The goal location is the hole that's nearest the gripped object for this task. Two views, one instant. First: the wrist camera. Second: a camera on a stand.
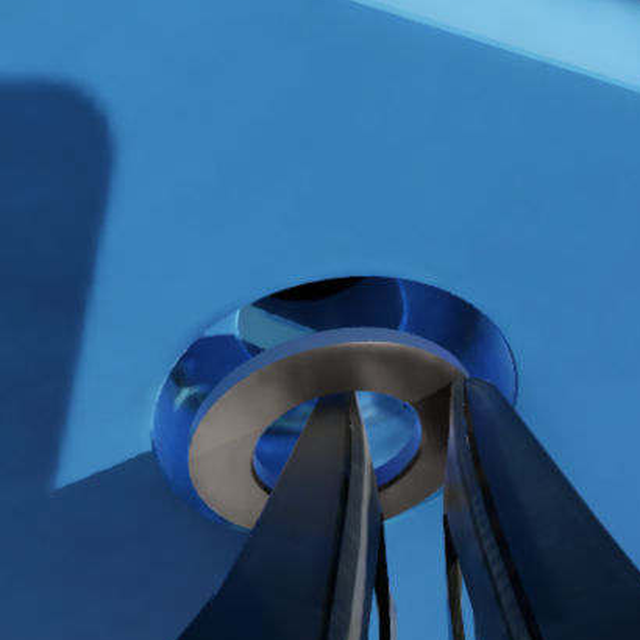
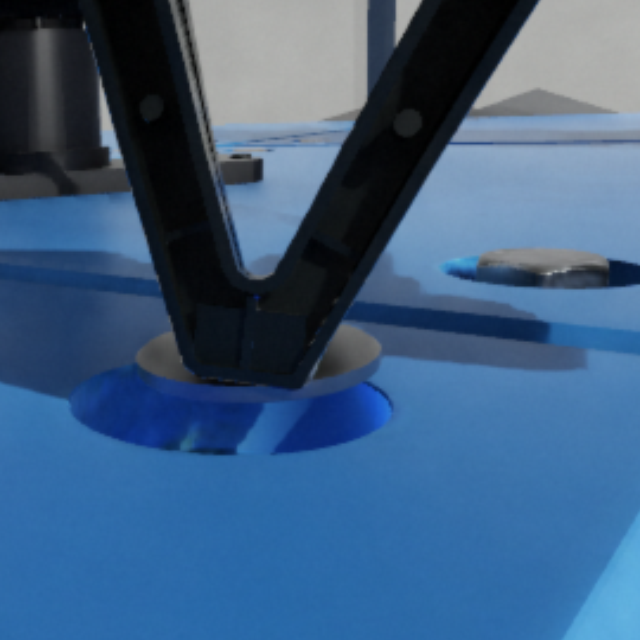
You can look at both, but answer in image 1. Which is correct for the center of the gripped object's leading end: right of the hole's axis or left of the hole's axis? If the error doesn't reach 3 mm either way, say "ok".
ok

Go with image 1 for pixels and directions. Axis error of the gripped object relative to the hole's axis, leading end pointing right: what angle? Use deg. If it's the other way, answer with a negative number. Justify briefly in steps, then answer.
Leading end at [335, 428]
10 mm back along its center line: [351, 517]
If it were straight, that would be at [349, 514]
The difference has a component of 1.5 px right
At about 10.65 px/mm, that's 1.5 / 10.65 = 0.1 mm
Its back end leans asin(0.1 / 10) = 1° that way, so its leading end points left
Final answer: -1

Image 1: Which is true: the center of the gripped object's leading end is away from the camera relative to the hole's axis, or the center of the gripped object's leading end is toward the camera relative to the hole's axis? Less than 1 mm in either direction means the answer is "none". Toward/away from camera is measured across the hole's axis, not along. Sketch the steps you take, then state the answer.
Image 1: leading end at [335, 428], hole at [340, 418]
Image 2: leading end at [255, 365], hole at [225, 397]
Let g be the gap along the axis, d the offset away from image 1's camera, and s the offset to the right in image 1
s ≈ -0.8 mm
In image 1 it looks 0.9 mm out along the axis: 0.77 g + 0.64 d = 0.9
In image 2 it looks 3.7 mm across the axis (right is positive): -1.0 d - 0.03 s = 3.7
Solving: g = 4.2 mm, d = -3.7 mm
Final answer: Toward

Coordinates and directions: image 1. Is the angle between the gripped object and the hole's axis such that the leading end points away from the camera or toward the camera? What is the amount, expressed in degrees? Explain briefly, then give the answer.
Leading end at [335, 428]
10 mm back along its center line: [351, 517]
If it were straight, that would be at [349, 514]
The difference has a component of 3.6 px away from the camera
At about 6.7 px/mm, that's 3.6 / 6.7 = 0.5 mm
Its back end leans asin(0.5 / 10) = 3° that way, so its leading end points toward the camera
Final answer: Toward, 3 degrees
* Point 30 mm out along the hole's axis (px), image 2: [227, 160]
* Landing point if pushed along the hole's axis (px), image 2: [254, 396]
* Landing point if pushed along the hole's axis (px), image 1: [329, 396]

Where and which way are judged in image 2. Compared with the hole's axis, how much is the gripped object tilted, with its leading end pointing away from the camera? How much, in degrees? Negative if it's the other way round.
1

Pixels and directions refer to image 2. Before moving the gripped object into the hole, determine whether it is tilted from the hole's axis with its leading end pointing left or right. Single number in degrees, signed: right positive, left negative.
3

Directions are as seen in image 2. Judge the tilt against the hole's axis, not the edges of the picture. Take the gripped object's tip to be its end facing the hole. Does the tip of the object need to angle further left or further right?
Further left
